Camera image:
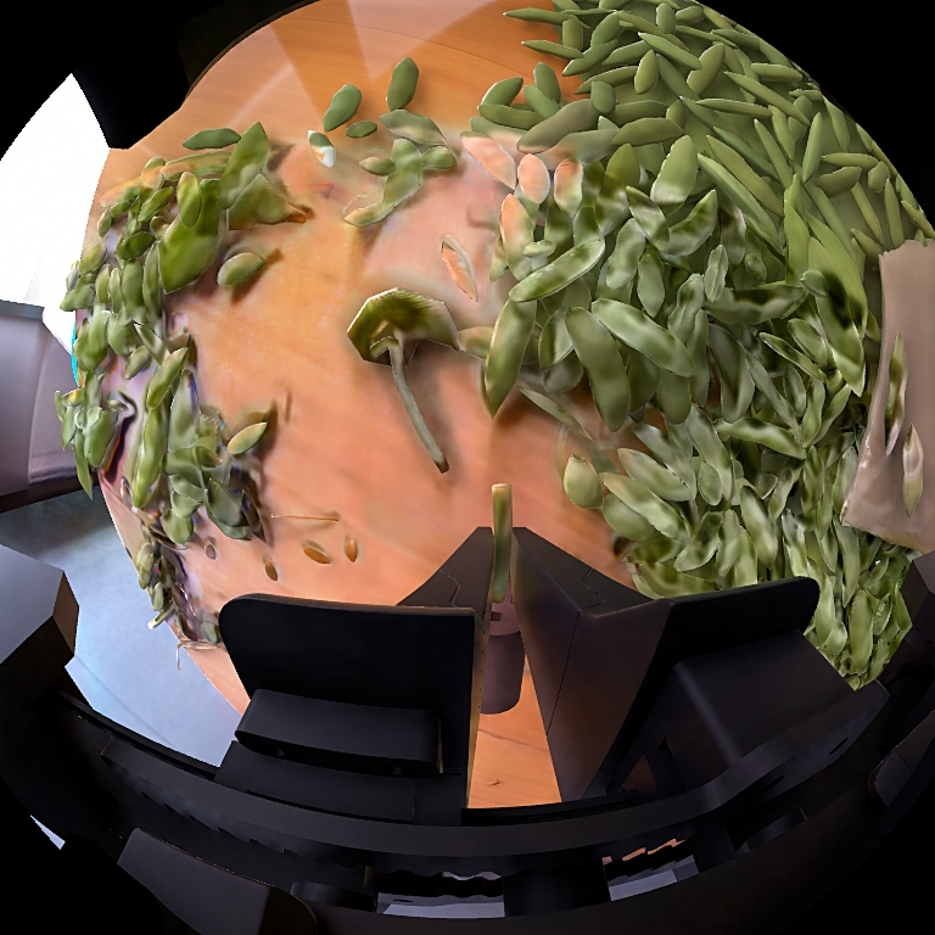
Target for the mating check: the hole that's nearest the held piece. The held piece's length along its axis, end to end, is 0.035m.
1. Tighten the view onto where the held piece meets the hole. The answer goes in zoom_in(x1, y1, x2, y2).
zoom_in(390, 480, 570, 660)
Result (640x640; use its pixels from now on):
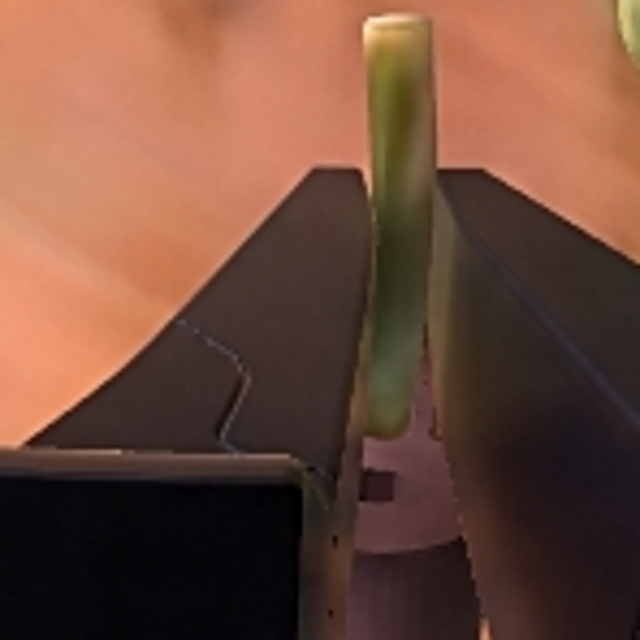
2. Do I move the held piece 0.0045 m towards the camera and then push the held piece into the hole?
No. That move goes the wrong way. Shift the held piece 0.0045 m away from the camera. Then slide it straight in.
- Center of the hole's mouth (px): [372, 485]
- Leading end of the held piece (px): [381, 427]
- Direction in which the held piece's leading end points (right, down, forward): [-0.02, 0.99, 0.16]
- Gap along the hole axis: 0.0084 m
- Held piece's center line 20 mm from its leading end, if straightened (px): [395, 201]
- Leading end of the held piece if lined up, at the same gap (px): [378, 402]
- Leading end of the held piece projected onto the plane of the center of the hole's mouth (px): [375, 512]
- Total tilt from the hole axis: 1°
